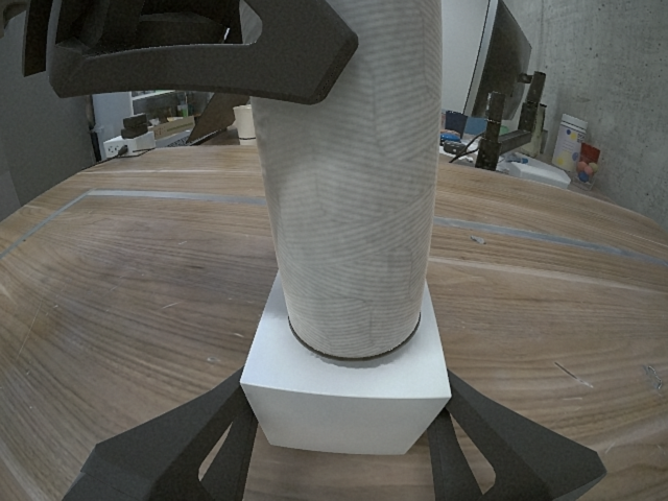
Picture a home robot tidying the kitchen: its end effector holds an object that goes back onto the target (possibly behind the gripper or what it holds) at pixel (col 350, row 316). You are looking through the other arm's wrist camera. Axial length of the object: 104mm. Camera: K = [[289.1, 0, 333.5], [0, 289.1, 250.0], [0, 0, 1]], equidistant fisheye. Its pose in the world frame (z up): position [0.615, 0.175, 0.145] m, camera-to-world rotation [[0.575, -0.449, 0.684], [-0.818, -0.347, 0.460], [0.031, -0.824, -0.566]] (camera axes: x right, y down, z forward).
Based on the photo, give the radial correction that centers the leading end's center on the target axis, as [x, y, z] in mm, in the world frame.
[-1.0, 0.6, 0.0]
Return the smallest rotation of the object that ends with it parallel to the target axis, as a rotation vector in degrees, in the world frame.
[6, 0, 0]
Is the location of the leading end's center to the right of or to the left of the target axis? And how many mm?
1.0 mm right
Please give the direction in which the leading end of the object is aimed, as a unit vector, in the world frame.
[0.01, -0.11, -0.99]
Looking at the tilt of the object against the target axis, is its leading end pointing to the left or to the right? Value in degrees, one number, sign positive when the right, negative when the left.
6
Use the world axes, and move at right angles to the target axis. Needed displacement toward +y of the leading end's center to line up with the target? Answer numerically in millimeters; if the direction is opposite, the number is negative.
0.6
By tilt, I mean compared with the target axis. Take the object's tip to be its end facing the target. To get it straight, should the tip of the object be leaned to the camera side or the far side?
Lean it 3° to the far side.
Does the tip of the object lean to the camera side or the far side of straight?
It leans to the camera side, by 3°.
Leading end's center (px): [354, 309]
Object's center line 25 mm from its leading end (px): [352, 249]
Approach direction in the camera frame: [-0.03, 0.82, 0.57]
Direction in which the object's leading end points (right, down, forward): [0.06, 0.85, 0.52]
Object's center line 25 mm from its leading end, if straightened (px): [360, 252]
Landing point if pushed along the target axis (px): [353, 315]
